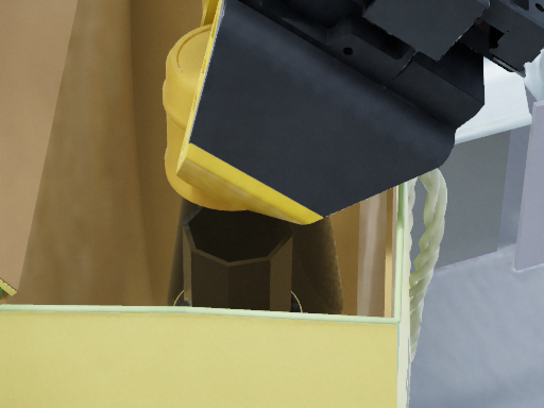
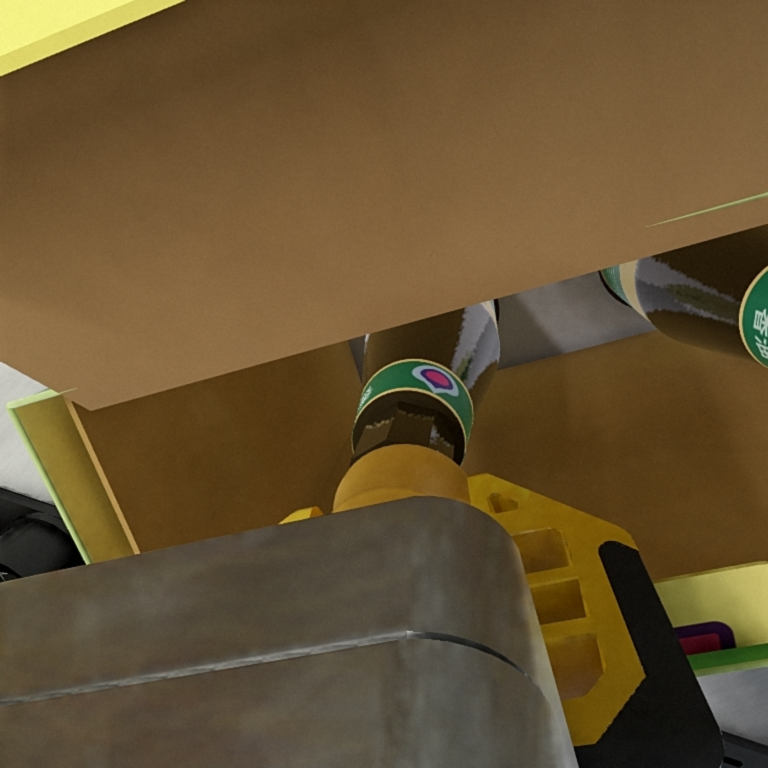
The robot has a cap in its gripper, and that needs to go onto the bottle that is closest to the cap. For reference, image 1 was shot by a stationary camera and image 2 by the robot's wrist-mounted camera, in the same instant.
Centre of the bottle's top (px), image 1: (237, 228)
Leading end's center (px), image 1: (232, 167)
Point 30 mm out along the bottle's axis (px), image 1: (236, 136)
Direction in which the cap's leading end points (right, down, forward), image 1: [-0.01, 0.76, 0.65]
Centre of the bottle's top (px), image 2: (396, 490)
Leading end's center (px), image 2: (407, 510)
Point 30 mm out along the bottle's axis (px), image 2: (380, 551)
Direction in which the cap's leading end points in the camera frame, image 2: [0.12, -0.29, 0.95]
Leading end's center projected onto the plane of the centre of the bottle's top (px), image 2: (413, 481)
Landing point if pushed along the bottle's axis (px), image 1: (233, 215)
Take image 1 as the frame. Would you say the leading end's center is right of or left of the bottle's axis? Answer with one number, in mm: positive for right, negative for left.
-1.1
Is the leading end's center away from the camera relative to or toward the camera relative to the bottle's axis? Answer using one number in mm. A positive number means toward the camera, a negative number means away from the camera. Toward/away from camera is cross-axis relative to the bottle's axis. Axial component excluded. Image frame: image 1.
-5.1
